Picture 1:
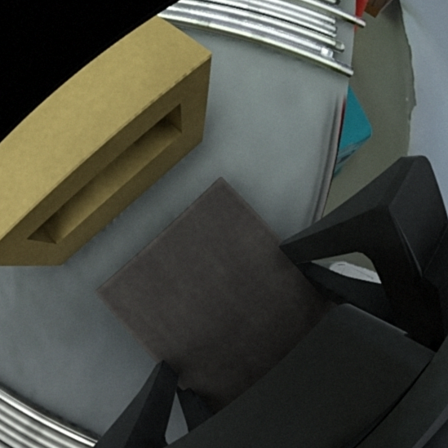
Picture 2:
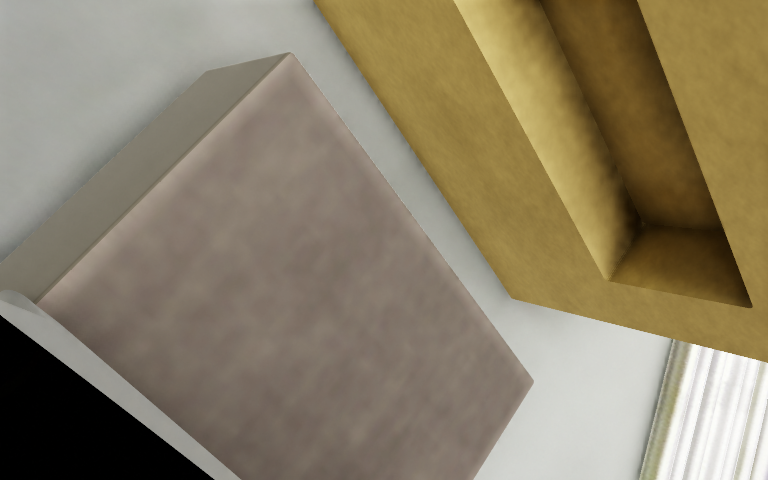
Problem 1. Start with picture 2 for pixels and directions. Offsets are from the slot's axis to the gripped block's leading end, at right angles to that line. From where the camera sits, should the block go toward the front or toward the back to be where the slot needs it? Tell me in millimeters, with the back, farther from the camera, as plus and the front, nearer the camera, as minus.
-20 mm

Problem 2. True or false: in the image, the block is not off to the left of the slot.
False

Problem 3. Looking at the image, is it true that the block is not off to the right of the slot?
Yes

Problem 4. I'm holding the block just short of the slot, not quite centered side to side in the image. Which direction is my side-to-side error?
Leftward.
